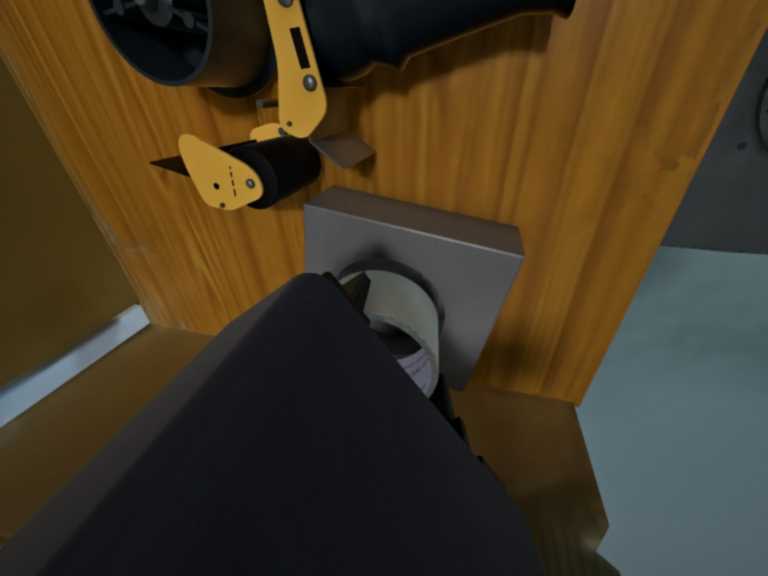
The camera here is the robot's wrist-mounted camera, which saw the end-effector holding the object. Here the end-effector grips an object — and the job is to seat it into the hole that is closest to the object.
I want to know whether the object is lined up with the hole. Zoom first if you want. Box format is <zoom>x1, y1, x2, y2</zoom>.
<zoom>290, 220, 490, 420</zoom>
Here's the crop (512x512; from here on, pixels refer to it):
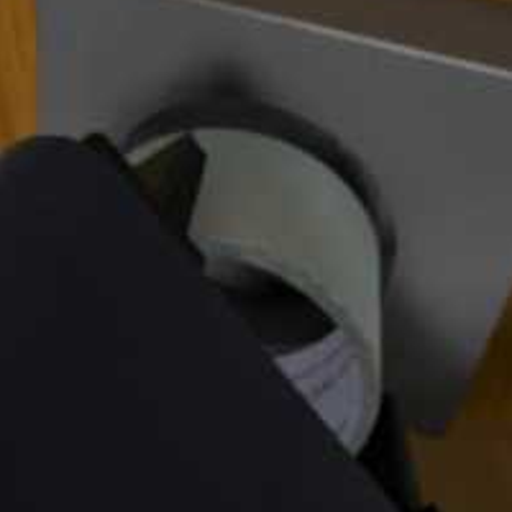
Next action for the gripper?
Swing the object's rear end 6 deg to the left and 5 deg away from the viewer, pivoting on its leading end. Then slide it straight in.
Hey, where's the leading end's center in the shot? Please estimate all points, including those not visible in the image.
(228,260)
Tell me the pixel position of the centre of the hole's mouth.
(242,233)
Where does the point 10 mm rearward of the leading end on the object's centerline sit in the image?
(222,281)
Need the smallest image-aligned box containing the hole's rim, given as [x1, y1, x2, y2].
[102, 98, 395, 345]
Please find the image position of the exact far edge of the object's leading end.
(185,358)
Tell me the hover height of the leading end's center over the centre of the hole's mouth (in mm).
11.9
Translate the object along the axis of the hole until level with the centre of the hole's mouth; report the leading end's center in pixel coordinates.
(240,235)
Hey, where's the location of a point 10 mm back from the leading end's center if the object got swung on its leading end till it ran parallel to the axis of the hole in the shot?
(218,282)
